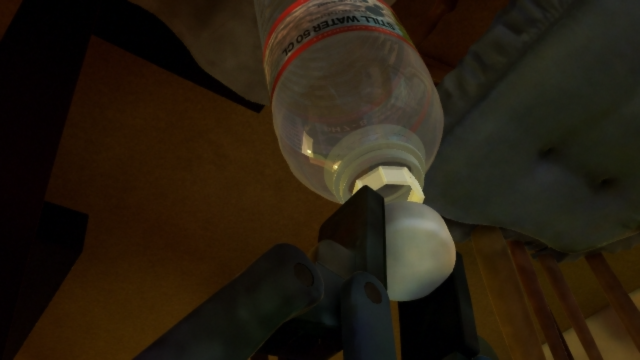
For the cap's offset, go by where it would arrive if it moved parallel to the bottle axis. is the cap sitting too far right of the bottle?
no
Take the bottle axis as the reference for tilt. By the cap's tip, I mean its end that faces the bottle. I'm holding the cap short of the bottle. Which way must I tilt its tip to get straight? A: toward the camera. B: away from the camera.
A
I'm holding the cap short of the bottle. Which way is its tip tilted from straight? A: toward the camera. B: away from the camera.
B
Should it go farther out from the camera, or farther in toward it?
Farther out from the camera, 4.0 mm.
